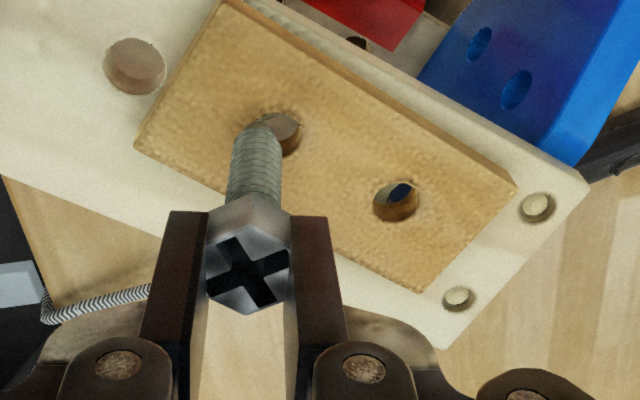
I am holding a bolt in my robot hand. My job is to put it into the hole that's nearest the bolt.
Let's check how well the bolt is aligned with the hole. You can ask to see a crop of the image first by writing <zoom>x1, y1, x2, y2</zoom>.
<zoom>200, 60, 390, 250</zoom>
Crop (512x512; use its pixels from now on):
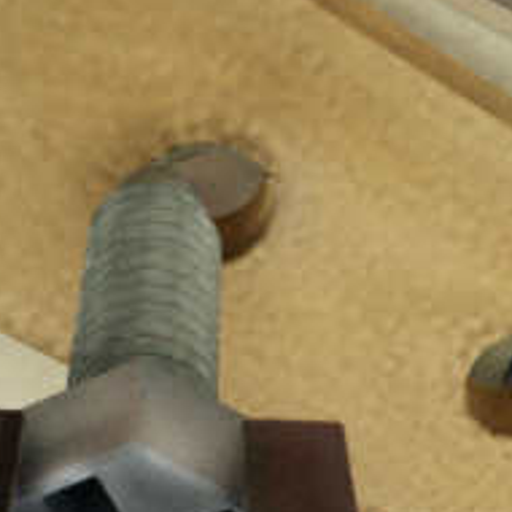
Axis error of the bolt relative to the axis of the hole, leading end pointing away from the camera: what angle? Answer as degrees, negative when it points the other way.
0.3
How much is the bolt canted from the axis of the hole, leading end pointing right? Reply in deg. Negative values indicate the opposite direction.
3.2
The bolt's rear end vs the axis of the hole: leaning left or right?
Left
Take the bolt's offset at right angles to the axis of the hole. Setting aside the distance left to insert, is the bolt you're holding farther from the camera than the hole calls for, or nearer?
Nearer
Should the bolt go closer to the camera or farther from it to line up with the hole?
Farther
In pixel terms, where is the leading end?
(158, 199)
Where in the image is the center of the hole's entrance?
(205, 207)
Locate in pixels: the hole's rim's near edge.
(201, 143)
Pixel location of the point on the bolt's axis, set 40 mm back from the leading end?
(136, 471)
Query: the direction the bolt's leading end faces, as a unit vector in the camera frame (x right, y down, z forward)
[-0.04, -0.54, 0.84]
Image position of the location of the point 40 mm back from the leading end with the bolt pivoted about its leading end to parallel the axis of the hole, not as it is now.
(169, 472)
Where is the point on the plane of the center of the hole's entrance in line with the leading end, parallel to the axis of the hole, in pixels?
(157, 186)
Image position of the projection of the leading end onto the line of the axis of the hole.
(206, 221)
